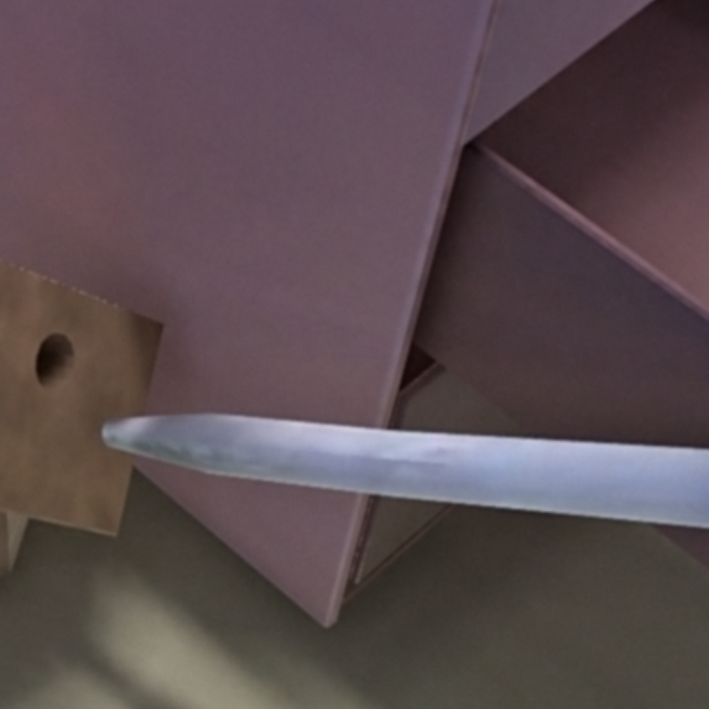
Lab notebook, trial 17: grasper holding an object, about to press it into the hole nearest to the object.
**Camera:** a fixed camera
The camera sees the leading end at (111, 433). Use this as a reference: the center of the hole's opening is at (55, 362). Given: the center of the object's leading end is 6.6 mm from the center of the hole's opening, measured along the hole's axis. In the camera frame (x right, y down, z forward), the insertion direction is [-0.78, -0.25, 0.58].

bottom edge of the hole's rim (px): (50, 391)
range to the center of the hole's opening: 21.2 cm
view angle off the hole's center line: 48.4°
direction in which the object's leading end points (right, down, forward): [-0.75, -0.17, 0.64]
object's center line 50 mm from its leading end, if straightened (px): (486, 505)
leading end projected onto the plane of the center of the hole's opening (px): (69, 424)
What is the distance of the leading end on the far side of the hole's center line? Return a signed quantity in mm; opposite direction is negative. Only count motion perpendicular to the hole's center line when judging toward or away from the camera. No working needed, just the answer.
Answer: 4.3
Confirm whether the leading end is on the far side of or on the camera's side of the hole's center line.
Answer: far side
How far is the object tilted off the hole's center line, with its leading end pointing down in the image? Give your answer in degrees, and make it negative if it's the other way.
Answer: 4.4
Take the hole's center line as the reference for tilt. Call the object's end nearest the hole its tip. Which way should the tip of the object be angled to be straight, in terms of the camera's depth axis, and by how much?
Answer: Toward the camera, 3.7°
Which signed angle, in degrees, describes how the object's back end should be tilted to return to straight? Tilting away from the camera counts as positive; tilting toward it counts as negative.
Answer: +3.7°
